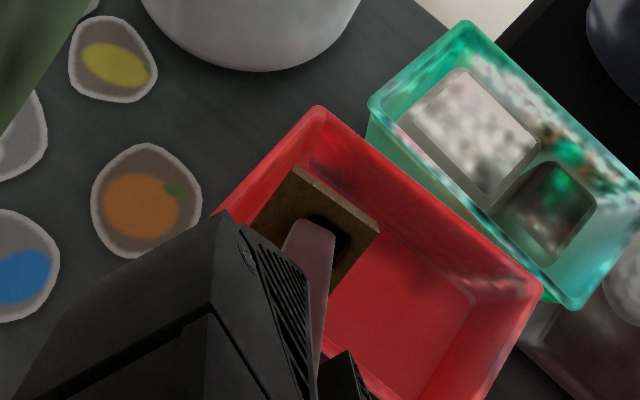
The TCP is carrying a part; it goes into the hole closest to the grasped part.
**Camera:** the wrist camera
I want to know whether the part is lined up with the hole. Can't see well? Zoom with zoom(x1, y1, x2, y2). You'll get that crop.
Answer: zoom(200, 150, 370, 320)
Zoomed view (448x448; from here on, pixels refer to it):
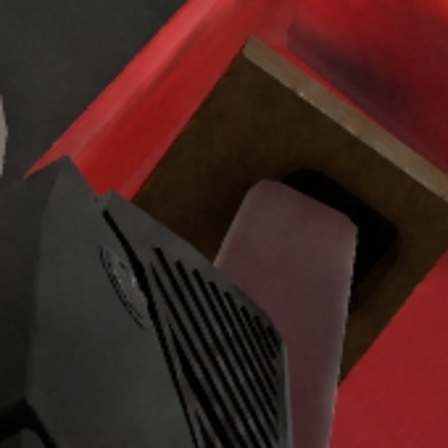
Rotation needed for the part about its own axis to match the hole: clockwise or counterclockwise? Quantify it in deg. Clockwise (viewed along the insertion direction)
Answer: Clockwise, 10 degrees
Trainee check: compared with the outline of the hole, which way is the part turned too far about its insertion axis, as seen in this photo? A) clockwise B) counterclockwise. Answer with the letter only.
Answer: B
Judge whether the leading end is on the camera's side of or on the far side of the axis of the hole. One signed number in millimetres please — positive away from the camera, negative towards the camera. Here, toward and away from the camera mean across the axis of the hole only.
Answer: 0
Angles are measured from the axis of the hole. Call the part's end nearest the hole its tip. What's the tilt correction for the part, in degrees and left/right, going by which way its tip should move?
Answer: 2° left
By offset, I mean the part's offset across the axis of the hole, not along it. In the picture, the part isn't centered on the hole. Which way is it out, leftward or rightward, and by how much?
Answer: Leftward, 5 mm
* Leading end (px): [290, 239]
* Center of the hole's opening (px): [322, 243]
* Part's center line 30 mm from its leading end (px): [272, 302]
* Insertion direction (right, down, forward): [0.03, -0.22, 0.97]
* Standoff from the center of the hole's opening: 0 mm
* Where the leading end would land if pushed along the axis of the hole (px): [291, 239]
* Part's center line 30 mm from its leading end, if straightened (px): [281, 303]
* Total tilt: 2 degrees
